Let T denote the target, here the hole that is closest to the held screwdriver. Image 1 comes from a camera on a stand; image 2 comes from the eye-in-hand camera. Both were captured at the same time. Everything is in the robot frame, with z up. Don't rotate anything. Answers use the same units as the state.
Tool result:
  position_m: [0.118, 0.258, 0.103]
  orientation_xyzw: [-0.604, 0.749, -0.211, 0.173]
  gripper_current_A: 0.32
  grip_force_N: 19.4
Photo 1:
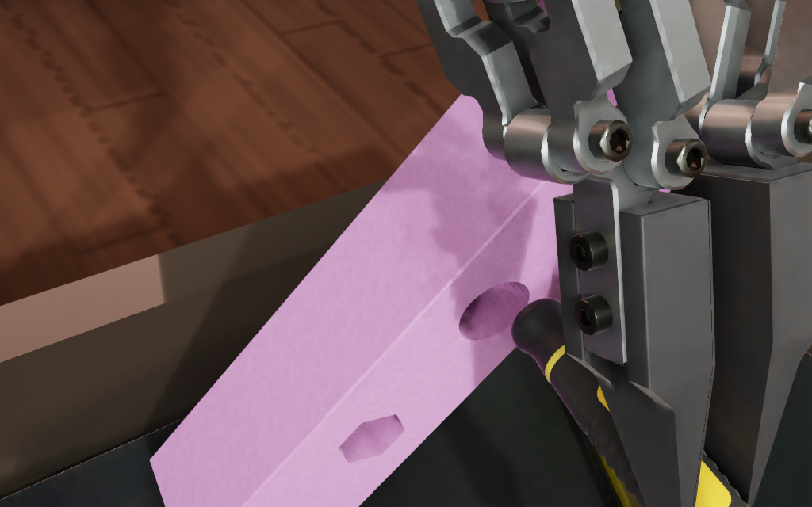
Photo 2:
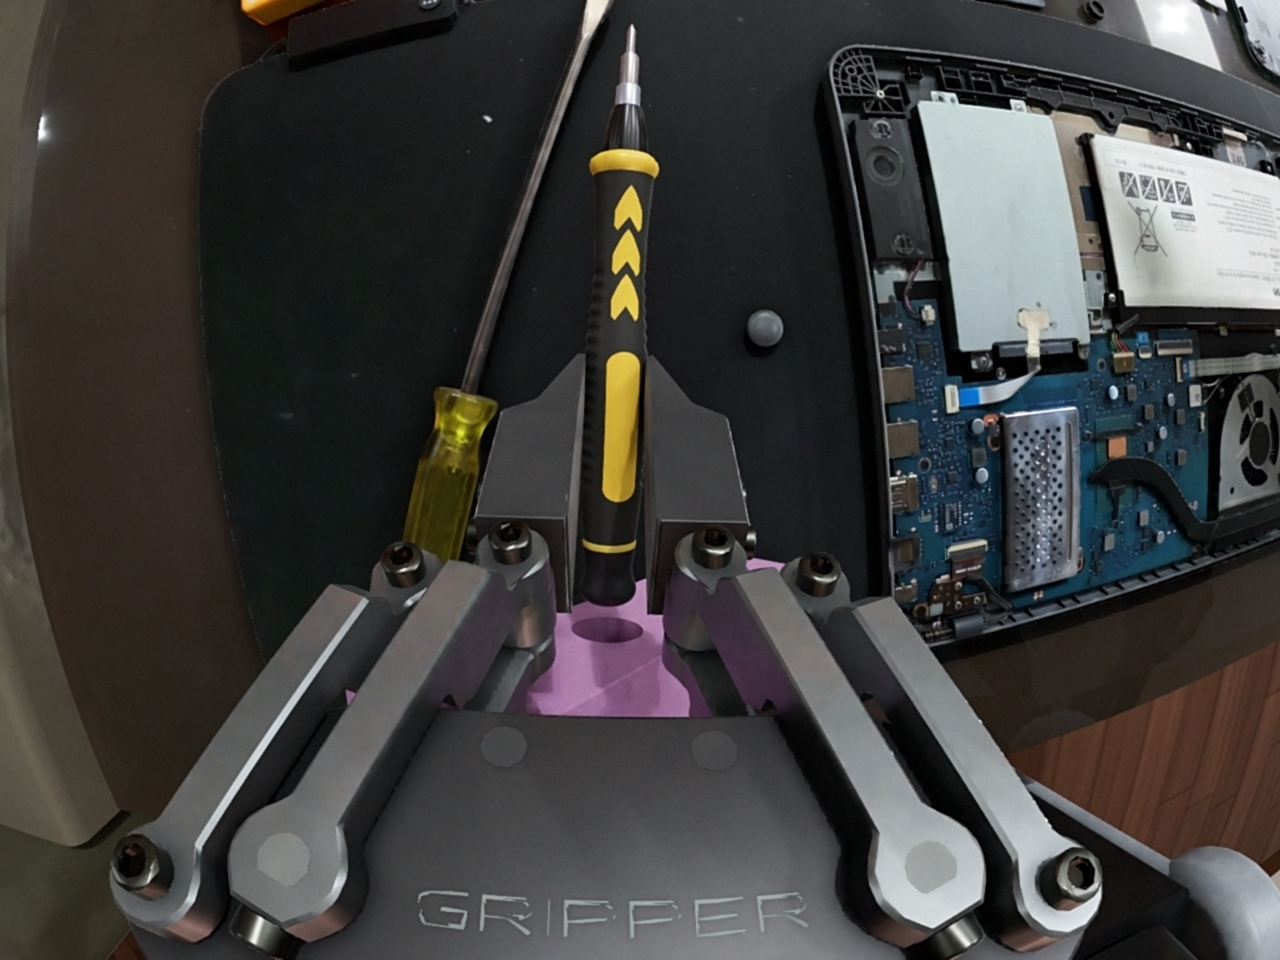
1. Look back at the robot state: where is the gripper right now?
[0.118, 0.258, 0.103]
